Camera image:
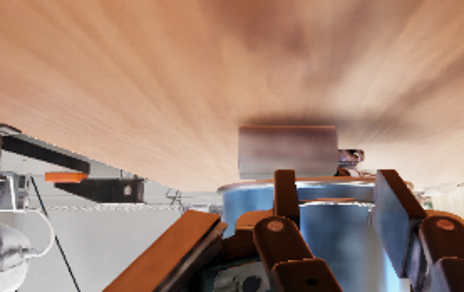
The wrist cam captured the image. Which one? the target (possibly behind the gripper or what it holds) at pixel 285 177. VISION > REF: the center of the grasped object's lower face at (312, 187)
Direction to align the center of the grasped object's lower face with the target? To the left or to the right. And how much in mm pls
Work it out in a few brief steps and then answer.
Leading end at (312, 187), target at (285, 177)
Gap along the axis ≈ 5.2 mm
Pushed straight on, it lands at (312, 177)
Its miss has a component of 27.3 px to the right
Scale that way ≈ 1.99 px/mm
Offset = 27.3 / 1.99 = 13.7 mm
Answer: 13.7 mm left

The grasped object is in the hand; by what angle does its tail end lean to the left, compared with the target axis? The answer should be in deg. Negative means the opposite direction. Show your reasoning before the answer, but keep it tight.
Leading end at (312, 187)
30 mm back along its center line: (314, 248)
If it were straight, that would be at (313, 248)
The difference has a component of 0.8 px to the right
At about 2.02 px/mm, that's 0.8 / 2.02 = 0.4 mm
Its tail end leans asin(0.4 / 30) = 1° that way, so its leading end points to the left
Answer: -1

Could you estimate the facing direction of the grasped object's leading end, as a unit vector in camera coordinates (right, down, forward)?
[-0.01, -0.99, 0.12]

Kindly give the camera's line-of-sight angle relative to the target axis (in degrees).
84
